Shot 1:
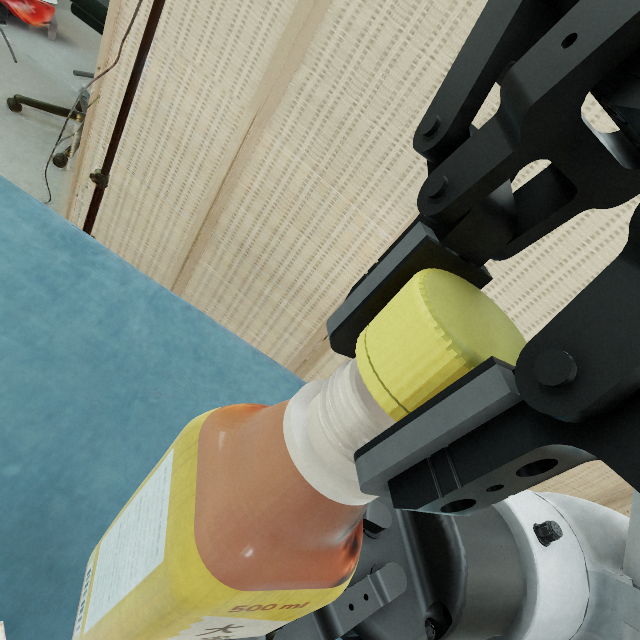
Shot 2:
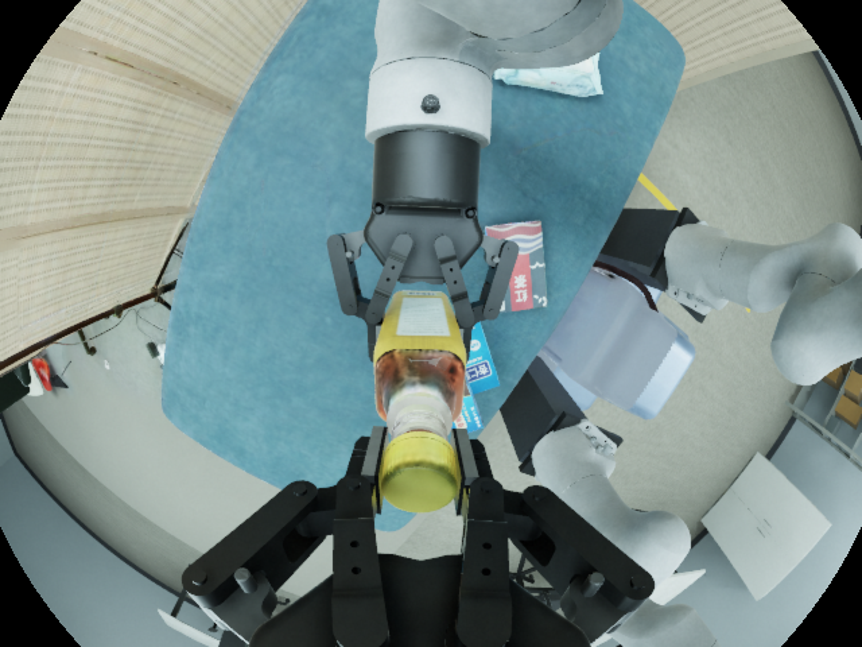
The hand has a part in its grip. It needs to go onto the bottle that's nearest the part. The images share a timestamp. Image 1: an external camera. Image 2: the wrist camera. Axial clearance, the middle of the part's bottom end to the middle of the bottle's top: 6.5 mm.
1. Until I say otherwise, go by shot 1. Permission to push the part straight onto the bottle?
Yes. It's lined up and straight, so push it straight on.
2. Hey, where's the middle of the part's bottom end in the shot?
[410, 380]
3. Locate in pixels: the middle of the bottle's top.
[392, 395]
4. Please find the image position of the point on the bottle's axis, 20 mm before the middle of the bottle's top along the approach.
[453, 344]
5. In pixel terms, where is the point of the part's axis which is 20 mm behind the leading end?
[474, 323]
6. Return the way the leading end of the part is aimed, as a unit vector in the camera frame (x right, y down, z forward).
[-0.51, 0.64, 0.58]
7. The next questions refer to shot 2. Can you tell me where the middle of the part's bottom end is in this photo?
[419, 456]
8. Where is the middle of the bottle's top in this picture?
[419, 447]
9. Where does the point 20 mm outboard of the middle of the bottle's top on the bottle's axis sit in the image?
[419, 477]
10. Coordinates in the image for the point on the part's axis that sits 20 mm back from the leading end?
[419, 490]
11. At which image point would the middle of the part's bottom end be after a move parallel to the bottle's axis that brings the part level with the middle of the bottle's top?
[419, 447]
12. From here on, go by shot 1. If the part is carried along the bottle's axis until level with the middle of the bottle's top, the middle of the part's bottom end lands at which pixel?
[392, 395]
